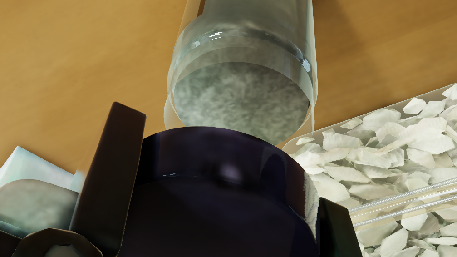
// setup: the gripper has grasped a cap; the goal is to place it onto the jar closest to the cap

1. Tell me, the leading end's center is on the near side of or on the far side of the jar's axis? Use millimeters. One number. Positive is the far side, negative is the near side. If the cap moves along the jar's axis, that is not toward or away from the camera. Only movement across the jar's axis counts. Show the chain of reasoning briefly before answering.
Leading end at [214, 203], jar at [240, 103]
Gap along the axis ≈ 38.5 mm
Pushed straight on, it lands at [229, 92]
Its miss has a component of 10.1 px to the near side
Scale that way ≈ 2.89 px/mm
Offset = 10.1 / 2.89 = 3.5 mm
So: -3.5
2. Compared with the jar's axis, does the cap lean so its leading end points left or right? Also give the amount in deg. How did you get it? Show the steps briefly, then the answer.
Leading end at [214, 203]
10 mm back along its center line: [207, 242]
If it were straight, that would be at [209, 242]
The difference has a component of 2.7 px left
At about 5.0 px/mm, that's 2.7 / 5.0 = 0.5 mm
Its tail end leans asin(0.5 / 10) = 3° that way, so its leading end points right
So: 3° right
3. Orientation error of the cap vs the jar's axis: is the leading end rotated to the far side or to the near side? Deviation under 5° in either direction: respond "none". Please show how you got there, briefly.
Leading end at [214, 203]
10 mm back along its center line: [207, 242]
If it were straight, that would be at [209, 242]
The difference has a component of 0.2 px to the near side
At about 2.97 px/mm, that's 0.2 / 2.97 = 0.1 mm
Its tail end leans asin(0.1 / 10) = 1° that way, so its leading end points to the far side
So: none
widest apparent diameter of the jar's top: 136 px
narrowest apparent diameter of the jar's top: 104 px
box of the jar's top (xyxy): [173, 46, 308, 151]
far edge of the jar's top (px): [234, 151]
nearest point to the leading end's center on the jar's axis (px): [229, 215]
